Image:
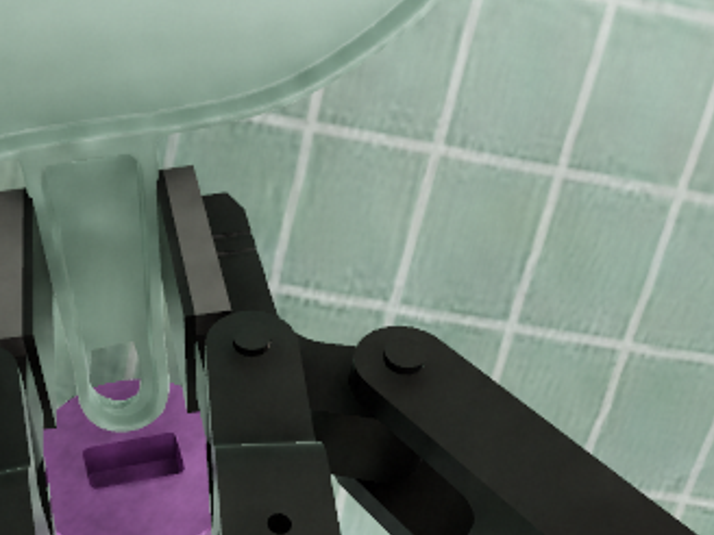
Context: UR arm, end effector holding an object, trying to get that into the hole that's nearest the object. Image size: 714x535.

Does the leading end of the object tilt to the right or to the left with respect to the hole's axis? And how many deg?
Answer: 0 deg

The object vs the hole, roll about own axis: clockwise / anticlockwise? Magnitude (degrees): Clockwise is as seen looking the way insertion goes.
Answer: Clockwise, 5 deg

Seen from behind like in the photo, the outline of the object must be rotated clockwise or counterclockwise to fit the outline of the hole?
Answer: counterclockwise

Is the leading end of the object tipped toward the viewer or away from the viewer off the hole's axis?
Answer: Away

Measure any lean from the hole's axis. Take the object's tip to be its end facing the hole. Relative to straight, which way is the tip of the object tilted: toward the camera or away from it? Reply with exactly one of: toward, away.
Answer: away
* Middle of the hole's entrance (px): (132, 460)
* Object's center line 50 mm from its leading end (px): (103, 266)
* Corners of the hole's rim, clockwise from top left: (81, 448), (174, 431), (185, 472), (89, 490)
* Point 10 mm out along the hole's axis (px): (129, 436)
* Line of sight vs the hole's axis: 35 deg
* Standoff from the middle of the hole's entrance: 16.7 mm
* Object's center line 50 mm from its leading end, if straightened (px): (104, 258)
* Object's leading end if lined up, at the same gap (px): (127, 419)
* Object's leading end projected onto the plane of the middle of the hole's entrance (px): (131, 460)
